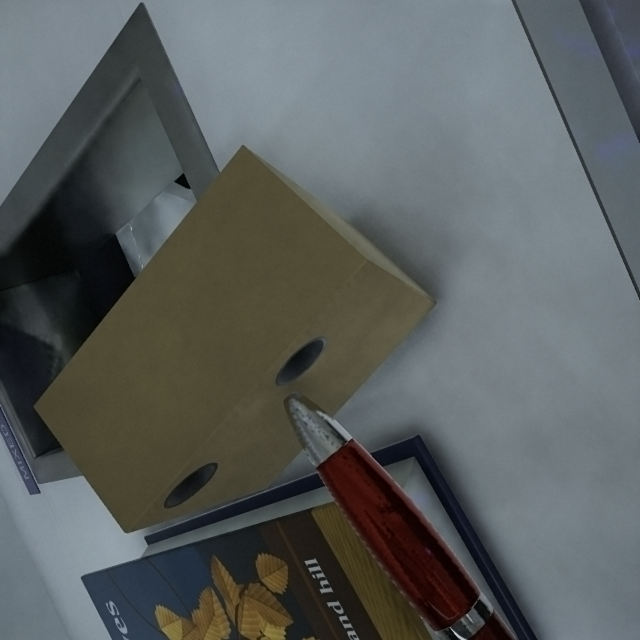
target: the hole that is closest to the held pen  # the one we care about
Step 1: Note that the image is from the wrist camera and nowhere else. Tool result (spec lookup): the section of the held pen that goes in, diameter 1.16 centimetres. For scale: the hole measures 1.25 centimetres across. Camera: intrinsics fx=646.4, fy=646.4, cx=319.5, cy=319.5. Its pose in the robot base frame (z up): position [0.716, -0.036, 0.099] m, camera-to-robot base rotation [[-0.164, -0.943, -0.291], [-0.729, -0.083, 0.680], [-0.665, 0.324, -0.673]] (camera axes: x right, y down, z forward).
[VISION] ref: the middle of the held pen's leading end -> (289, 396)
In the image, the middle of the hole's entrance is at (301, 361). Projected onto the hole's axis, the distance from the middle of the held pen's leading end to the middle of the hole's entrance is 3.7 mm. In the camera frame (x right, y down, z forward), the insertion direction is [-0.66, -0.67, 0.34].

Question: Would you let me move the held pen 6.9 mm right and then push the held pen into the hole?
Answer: No. Tilt the held pen's back end 5 degrees right and 9 degrees closer to the camera, pivoting on its leading end. Then make that move, and guide it straight in.
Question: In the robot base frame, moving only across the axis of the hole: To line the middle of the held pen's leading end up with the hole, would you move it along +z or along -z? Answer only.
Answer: -z
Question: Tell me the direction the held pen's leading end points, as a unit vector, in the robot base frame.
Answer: [0.76, 0.64, 0.04]
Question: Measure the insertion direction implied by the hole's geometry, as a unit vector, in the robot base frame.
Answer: [0.64, 0.77, 0.00]
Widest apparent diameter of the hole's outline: 59 px
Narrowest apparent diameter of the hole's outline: 18 px
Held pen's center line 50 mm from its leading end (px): (446, 596)
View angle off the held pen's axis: 83 degrees
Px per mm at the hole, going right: 4.7
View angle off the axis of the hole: 72 degrees
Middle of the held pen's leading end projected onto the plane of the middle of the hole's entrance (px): (278, 383)
